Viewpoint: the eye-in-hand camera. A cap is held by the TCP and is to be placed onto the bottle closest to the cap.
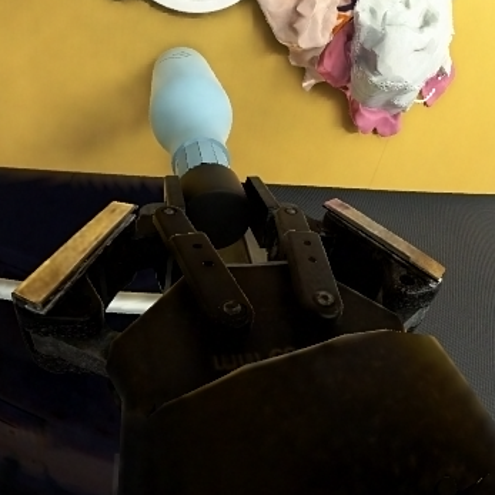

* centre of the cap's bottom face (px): (208,193)
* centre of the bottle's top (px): (206,187)
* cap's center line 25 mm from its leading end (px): (215,220)
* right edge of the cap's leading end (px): (241,185)
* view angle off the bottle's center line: 36 degrees
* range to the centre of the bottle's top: 18.4 cm
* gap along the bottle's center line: 4 mm
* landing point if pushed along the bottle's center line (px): (207,189)
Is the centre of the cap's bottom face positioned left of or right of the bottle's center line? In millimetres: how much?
0 mm
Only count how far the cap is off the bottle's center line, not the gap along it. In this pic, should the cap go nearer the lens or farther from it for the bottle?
Nearer
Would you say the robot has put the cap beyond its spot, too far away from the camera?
Yes
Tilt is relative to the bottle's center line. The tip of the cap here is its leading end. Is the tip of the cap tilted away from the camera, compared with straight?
Yes
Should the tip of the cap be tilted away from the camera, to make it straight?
No
